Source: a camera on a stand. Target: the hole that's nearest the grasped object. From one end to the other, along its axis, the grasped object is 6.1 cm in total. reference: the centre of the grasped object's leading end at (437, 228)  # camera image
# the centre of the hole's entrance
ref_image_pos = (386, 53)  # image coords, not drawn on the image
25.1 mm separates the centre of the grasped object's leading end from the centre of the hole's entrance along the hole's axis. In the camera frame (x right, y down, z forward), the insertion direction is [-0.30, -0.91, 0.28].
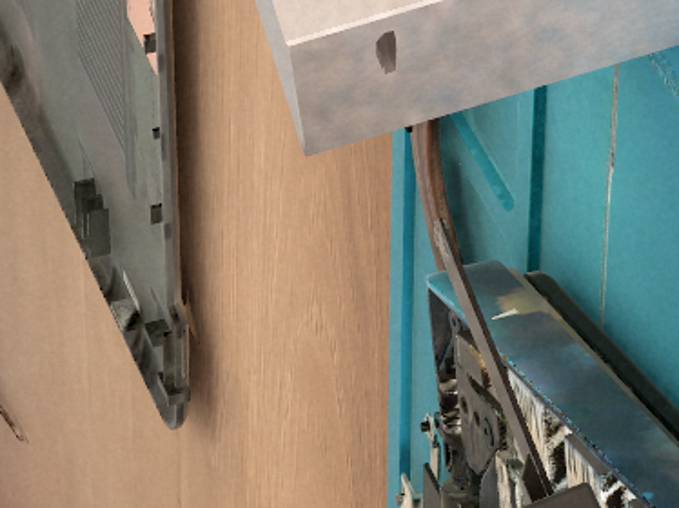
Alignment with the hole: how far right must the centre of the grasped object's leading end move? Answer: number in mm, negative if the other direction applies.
0.7
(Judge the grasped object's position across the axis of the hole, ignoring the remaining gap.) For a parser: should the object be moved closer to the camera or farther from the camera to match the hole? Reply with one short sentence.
It should be moved farther from the camera.
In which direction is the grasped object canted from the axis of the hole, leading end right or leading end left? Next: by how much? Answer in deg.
Left, 3.3°
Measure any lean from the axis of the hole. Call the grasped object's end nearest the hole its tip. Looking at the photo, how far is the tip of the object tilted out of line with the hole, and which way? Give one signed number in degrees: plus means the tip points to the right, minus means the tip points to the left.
-3.3°
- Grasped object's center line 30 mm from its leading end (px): (522, 445)
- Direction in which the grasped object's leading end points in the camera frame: [-0.36, -0.91, 0.20]
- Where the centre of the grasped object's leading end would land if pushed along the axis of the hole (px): (379, 50)
